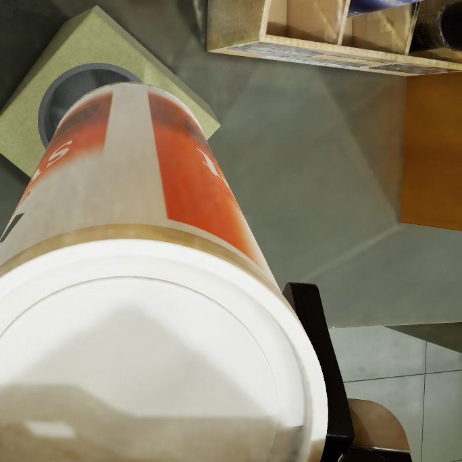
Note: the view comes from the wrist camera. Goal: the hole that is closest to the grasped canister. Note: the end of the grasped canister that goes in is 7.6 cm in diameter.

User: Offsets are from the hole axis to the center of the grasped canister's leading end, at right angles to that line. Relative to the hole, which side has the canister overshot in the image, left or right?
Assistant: Right

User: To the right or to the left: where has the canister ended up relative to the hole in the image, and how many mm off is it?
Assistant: To the right, 22.3 mm

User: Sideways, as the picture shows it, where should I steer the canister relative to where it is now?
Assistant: Further left

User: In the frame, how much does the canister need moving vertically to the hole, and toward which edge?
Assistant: 17.0 mm, toward the bottom edge

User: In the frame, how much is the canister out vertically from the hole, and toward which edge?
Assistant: 17.0 mm, toward the top edge
